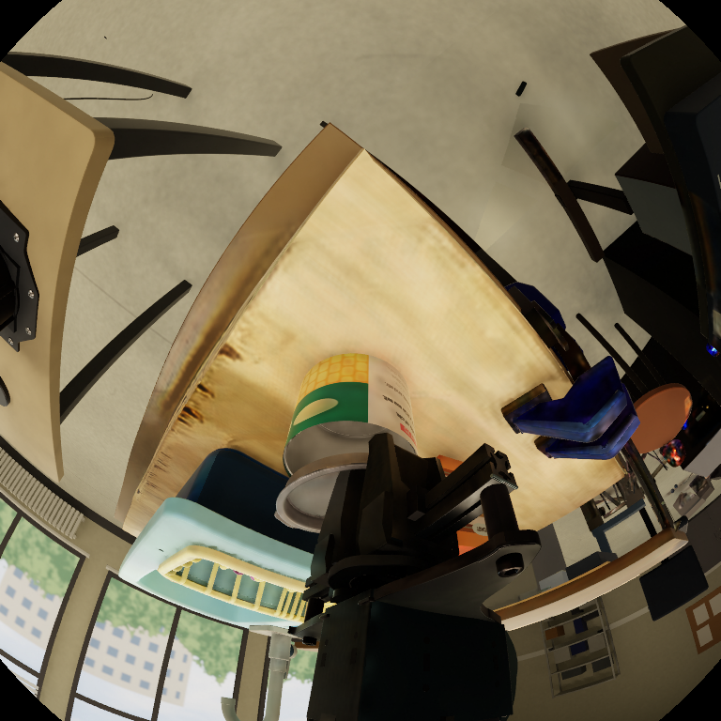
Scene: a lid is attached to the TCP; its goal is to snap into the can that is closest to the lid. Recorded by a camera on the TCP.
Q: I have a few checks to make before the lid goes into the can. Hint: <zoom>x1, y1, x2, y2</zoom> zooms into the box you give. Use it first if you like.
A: <zoom>220, 370, 480, 630</zoom>
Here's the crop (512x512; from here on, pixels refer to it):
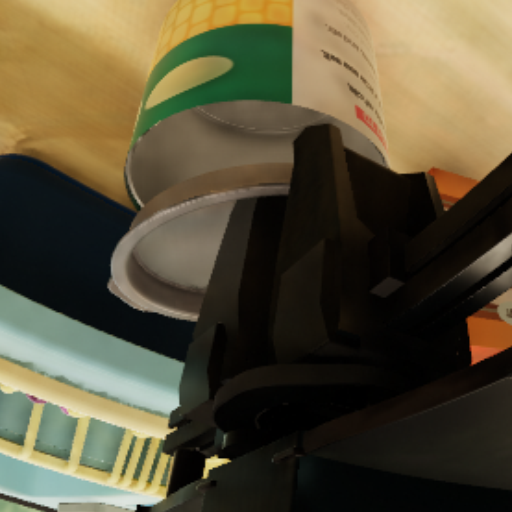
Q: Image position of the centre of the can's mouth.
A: [257, 188]
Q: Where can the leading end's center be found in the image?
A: [253, 234]
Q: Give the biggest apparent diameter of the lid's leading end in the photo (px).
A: 246
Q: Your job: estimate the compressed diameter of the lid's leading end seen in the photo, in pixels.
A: 121
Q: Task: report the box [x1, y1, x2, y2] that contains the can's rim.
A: [131, 98, 385, 254]
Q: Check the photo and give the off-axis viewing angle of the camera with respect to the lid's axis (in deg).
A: 60
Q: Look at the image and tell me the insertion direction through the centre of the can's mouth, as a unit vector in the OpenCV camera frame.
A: [0.02, -0.56, 0.83]
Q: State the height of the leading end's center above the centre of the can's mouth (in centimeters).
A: 1.29
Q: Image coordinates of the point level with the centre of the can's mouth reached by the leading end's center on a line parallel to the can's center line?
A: [255, 191]
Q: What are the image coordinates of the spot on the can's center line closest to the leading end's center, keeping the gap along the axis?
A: [255, 232]
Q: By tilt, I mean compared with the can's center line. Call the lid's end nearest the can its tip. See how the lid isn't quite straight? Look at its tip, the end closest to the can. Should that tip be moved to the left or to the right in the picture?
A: Right
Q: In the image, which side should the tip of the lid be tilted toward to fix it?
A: Right
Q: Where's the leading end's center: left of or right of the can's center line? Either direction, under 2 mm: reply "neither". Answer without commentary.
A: neither
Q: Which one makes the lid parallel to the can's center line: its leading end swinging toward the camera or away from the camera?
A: away
